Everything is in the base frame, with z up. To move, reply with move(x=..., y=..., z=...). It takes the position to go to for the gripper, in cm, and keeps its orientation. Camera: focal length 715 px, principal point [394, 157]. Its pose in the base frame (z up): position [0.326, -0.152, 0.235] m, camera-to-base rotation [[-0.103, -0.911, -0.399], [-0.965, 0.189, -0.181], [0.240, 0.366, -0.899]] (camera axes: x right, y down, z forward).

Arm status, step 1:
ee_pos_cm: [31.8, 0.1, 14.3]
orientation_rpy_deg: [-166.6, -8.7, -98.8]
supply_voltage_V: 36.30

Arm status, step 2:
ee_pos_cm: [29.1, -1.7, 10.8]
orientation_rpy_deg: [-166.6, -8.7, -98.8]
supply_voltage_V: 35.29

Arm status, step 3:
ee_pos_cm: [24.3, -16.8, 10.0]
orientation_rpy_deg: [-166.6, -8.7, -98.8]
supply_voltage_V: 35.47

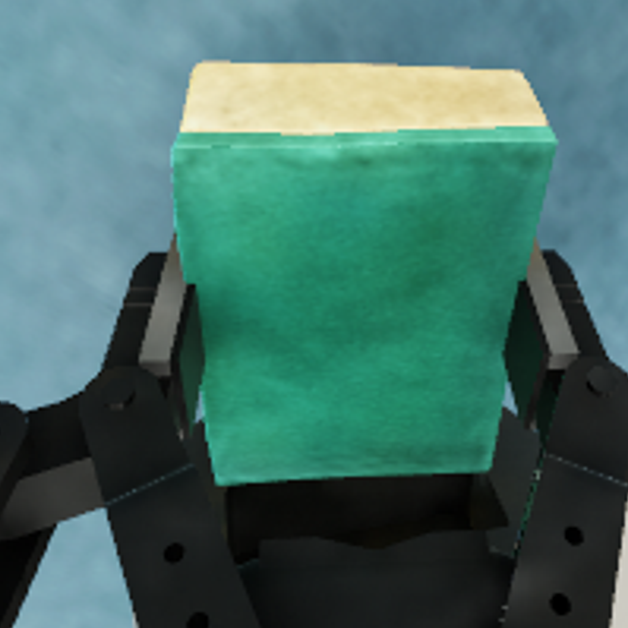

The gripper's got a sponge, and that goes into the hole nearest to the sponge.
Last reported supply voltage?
35.47 V
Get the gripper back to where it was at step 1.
move(x=31.8, y=0.1, z=14.3)
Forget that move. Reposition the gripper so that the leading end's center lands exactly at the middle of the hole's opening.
move(x=22.8, y=-16.8, z=10.9)
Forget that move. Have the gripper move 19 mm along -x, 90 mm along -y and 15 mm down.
move(x=22.4, y=-25.8, z=8.5)
